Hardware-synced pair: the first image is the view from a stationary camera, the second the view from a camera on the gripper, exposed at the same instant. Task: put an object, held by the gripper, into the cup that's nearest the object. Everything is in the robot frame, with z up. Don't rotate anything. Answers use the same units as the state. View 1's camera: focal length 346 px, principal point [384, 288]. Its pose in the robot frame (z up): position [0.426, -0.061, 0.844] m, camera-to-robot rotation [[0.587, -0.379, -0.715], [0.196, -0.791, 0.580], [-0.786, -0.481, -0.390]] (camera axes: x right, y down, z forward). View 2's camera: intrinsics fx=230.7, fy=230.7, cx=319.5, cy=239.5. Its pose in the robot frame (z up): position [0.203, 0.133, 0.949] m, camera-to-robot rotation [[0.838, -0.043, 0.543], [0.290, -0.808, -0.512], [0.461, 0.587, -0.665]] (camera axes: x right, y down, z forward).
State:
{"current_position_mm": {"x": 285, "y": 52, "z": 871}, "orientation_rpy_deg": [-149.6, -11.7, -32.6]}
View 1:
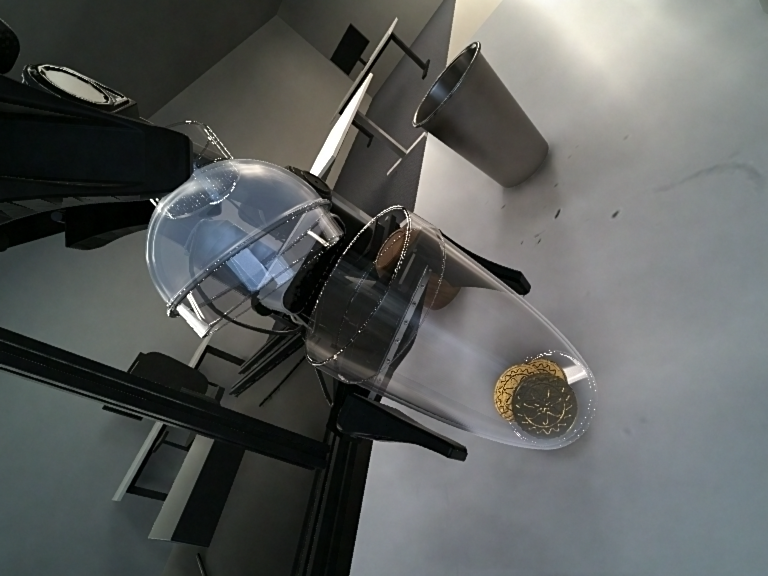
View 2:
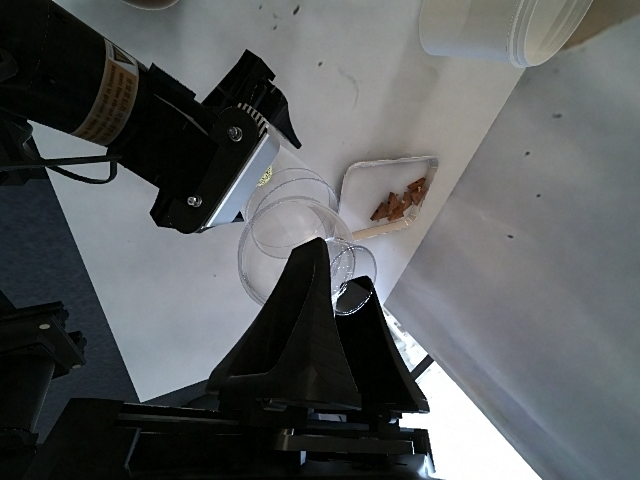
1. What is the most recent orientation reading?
[-149.6, -11.7, -32.6]
